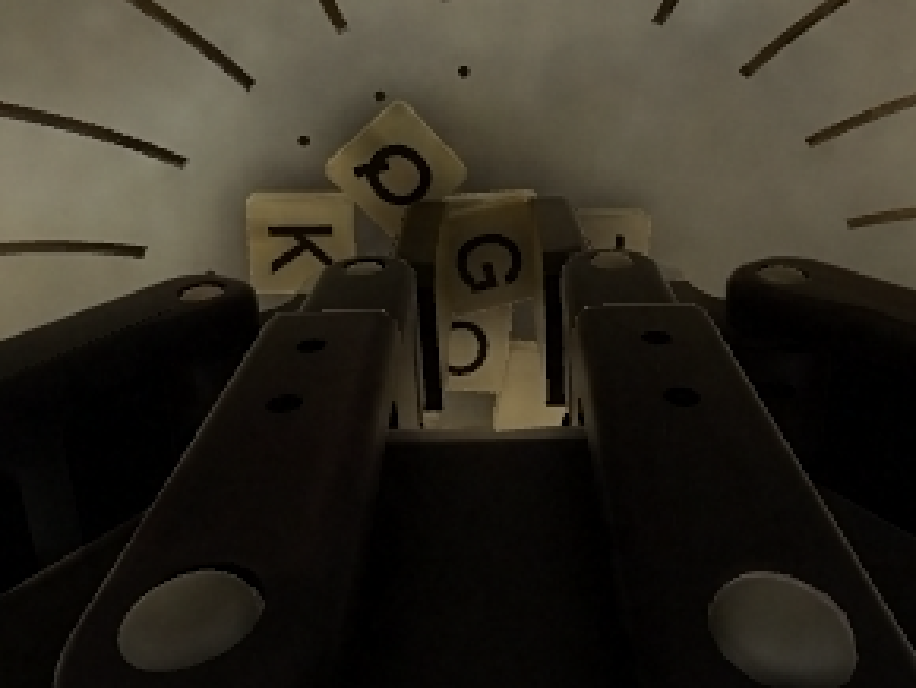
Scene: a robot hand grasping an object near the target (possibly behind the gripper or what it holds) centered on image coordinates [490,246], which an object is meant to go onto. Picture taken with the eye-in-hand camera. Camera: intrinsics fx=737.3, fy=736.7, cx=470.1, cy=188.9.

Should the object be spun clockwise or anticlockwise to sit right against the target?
clockwise
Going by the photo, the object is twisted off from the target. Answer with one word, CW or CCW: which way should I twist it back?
CW
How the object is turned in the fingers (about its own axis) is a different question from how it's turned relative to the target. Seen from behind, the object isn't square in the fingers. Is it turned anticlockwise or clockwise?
anticlockwise
